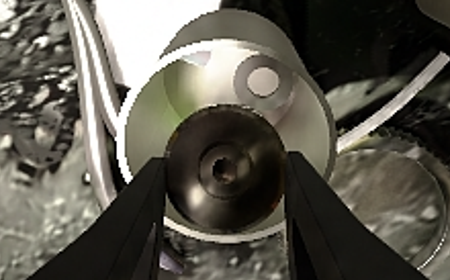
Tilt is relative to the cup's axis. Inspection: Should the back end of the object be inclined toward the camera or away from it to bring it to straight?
The back end should be inclined 19.4° away from the camera.

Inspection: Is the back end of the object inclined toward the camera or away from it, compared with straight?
The back end is inclined 19.4° toward the camera.
